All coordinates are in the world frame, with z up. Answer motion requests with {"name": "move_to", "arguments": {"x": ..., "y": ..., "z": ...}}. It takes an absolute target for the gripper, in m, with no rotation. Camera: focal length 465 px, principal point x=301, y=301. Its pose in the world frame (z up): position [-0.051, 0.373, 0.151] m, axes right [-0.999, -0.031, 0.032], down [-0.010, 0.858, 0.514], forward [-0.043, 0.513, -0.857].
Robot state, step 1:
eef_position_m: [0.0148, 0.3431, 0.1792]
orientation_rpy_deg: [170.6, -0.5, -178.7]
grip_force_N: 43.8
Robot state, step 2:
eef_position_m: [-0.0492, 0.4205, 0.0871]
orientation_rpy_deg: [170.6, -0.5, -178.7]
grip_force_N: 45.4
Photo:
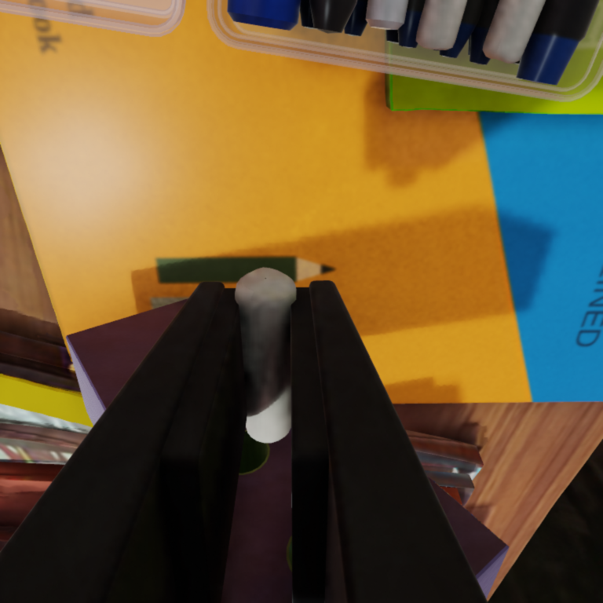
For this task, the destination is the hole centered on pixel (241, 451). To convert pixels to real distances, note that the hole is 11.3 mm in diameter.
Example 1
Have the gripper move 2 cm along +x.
{"name": "move_to", "arguments": {"x": -0.0292, "y": 0.4205, "z": 0.0871}}
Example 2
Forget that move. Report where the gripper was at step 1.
[0.0148, 0.3431, 0.1792]
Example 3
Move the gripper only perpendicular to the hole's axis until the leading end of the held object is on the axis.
{"name": "move_to", "arguments": {"x": -0.0429, "y": 0.4205, "z": 0.0783}}
